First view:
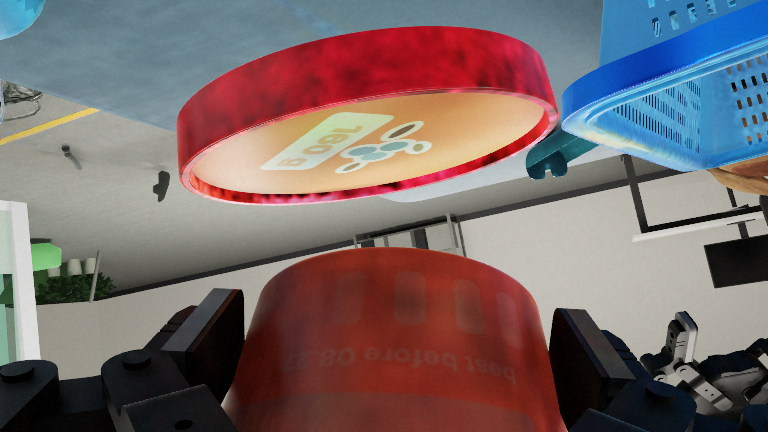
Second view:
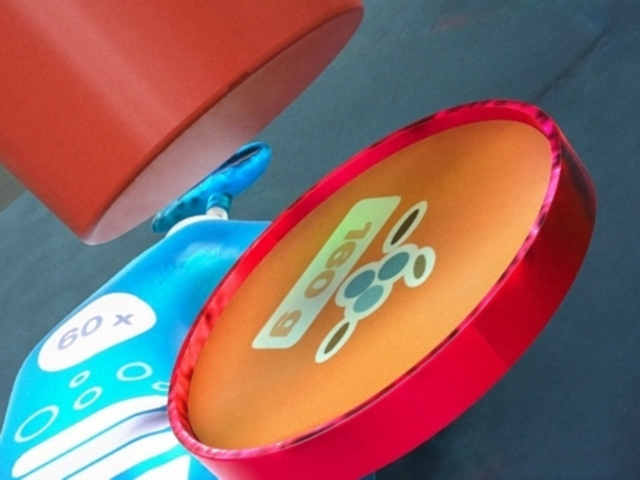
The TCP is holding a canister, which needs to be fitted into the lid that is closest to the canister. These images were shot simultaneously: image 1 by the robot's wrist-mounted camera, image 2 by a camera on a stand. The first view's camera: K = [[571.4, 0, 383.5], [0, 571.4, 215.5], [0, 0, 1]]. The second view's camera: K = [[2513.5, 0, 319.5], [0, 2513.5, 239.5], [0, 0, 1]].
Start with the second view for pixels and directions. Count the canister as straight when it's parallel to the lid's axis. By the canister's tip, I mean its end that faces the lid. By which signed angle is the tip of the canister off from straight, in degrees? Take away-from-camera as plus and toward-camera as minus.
-29°

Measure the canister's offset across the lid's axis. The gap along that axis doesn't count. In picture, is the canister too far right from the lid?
No
